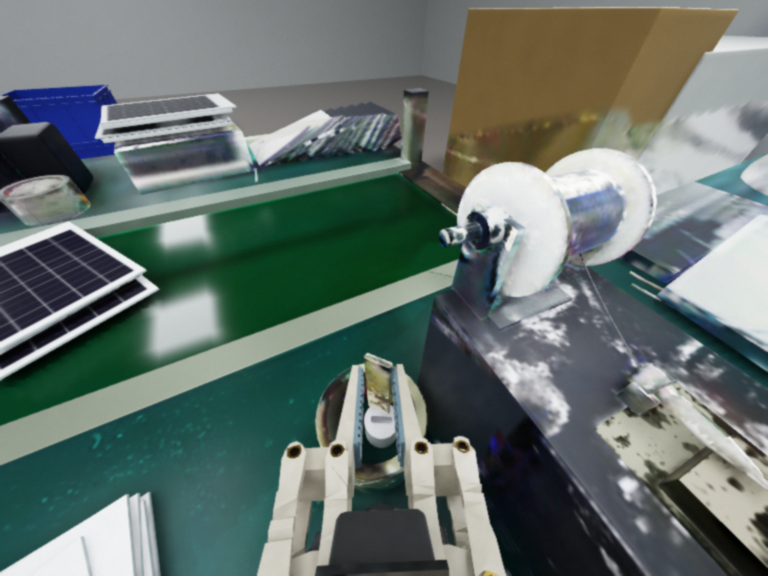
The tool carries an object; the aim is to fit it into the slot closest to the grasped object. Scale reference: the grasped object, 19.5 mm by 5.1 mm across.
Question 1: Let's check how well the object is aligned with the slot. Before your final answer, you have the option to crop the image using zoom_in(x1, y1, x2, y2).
zoom_in(330, 350, 430, 450)
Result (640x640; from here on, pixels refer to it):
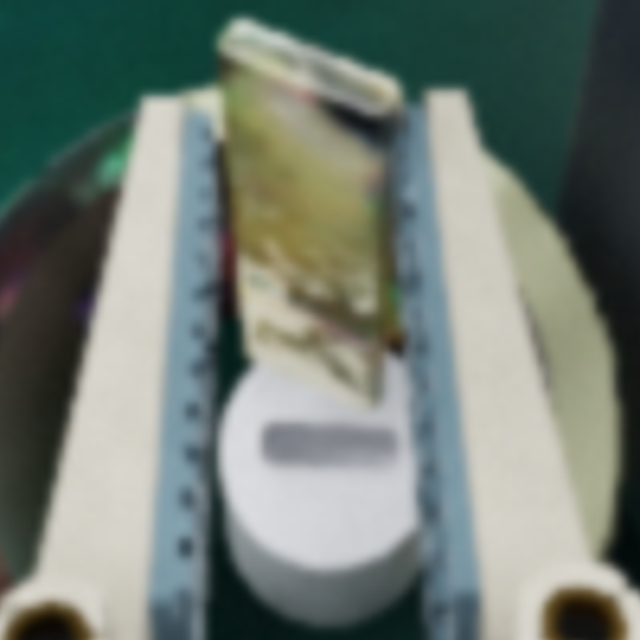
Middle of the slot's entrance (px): [330, 445]
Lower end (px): [315, 371]
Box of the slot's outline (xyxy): [260, 422, 400, 469]
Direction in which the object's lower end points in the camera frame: [0.00, 0.70, 0.72]
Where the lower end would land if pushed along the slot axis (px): [316, 449]
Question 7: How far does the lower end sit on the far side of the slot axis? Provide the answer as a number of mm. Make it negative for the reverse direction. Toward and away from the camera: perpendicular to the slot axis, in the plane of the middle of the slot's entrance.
-0.5
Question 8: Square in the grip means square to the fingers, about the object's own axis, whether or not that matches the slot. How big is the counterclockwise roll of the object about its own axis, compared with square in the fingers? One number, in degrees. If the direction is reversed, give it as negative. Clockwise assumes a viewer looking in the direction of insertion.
-26
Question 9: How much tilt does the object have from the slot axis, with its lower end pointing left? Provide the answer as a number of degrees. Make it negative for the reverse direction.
0
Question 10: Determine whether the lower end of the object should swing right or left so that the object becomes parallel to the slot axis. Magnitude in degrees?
0 degrees
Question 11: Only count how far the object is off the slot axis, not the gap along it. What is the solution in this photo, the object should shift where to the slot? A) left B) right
B
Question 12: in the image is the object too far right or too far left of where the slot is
too far left
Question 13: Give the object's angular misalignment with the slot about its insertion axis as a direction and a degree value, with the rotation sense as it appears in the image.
clockwise 22 deg
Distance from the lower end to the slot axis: 2.1 mm
